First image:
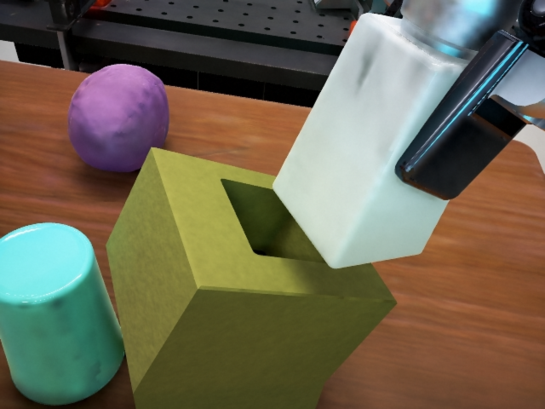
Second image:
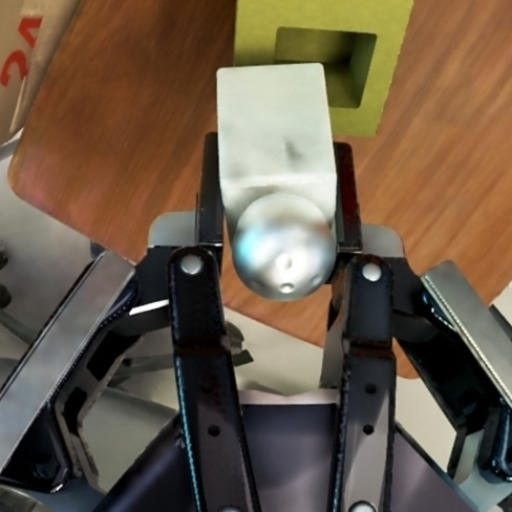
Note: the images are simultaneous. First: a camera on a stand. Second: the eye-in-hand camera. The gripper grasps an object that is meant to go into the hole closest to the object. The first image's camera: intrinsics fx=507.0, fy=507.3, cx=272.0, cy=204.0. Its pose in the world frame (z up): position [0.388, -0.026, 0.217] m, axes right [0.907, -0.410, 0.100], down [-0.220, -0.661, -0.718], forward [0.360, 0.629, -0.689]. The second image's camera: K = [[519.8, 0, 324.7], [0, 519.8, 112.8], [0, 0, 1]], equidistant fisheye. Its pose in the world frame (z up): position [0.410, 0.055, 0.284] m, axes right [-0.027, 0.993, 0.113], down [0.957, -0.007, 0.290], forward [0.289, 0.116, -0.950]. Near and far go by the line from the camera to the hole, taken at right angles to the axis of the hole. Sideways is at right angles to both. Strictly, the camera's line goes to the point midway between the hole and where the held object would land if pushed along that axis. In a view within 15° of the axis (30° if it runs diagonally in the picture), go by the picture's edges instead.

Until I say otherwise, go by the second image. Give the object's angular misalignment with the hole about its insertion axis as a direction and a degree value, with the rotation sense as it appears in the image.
anticlockwise 7 deg
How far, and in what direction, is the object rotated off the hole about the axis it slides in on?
7 degrees counterclockwise
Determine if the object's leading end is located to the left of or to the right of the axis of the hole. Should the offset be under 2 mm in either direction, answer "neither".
Left
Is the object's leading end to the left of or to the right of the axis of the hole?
Left
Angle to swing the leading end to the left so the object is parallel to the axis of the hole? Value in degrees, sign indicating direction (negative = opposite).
-2
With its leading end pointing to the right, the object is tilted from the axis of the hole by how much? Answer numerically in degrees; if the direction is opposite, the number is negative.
-2
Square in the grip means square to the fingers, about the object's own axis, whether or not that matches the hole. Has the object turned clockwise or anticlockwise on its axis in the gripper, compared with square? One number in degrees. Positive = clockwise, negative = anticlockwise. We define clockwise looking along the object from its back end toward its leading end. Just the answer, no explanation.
-9
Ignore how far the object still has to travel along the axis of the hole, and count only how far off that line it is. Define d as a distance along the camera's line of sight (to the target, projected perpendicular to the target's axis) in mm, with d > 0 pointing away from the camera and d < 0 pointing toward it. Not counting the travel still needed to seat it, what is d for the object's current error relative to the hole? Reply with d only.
1.7
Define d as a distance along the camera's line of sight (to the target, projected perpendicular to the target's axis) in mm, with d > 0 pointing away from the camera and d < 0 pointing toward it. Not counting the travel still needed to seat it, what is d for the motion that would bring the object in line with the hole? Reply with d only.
-1.7
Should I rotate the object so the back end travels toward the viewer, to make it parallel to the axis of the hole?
No
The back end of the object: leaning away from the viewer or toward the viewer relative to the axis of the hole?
Toward
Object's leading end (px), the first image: [345, 221]
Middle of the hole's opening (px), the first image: [281, 221]
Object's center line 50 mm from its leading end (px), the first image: [425, 68]
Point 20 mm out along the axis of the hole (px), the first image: [312, 175]
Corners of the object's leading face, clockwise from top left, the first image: [269, 187], [356, 182], [422, 255], [330, 271]
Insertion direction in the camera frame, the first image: [-0.48, 0.74, 0.47]
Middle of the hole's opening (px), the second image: [321, 70]
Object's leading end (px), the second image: [271, 109]
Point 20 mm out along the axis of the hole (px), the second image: [326, 106]
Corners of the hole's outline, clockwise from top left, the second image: [277, 26], [378, 33], [359, 108], [268, 104]
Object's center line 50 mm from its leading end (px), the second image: [279, 205]
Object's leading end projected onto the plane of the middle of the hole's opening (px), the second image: [271, 77]
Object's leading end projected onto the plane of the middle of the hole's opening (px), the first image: [314, 262]
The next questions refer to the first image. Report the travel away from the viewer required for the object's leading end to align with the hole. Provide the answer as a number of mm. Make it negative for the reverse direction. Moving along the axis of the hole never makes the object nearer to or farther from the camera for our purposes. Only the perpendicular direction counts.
9.2
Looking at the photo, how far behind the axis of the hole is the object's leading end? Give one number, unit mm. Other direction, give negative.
-9.2
